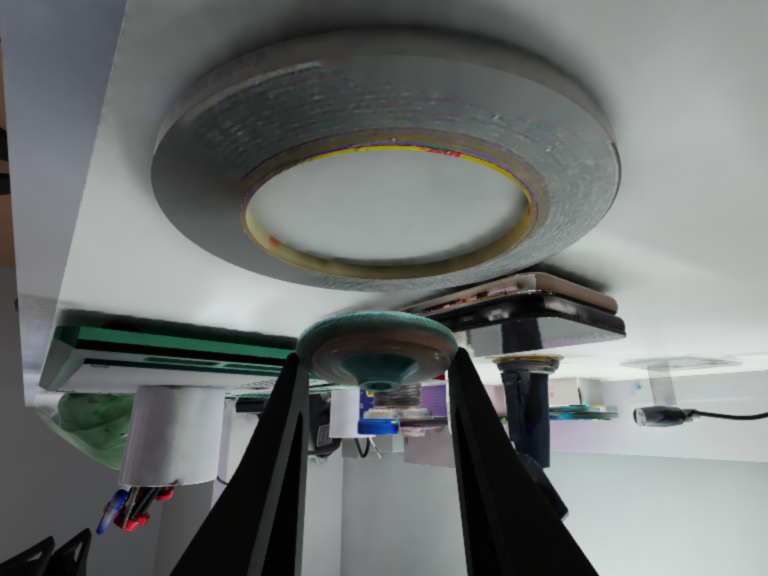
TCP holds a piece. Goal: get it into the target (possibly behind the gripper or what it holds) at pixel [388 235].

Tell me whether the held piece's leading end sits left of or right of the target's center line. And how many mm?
Left, 3.3 mm
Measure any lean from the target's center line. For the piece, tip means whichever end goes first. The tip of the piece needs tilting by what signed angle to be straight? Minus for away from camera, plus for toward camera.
+11.1°
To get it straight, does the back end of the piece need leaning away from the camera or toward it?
Away from the camera
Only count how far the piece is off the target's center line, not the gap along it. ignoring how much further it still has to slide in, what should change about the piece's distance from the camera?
make it closer
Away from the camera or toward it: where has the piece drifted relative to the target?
Away from it
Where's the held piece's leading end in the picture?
[377, 338]
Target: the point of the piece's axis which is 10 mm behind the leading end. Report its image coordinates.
[377, 373]
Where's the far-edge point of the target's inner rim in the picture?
[387, 279]
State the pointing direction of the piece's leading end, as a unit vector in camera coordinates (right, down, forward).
[-0.01, -0.87, 0.49]
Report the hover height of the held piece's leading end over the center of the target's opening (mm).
29.6 mm
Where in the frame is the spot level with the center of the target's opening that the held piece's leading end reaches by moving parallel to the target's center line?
[377, 241]
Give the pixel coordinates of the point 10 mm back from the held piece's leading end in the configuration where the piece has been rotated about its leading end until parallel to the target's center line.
[377, 375]
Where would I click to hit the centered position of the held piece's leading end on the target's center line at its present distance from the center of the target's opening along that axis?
[389, 335]
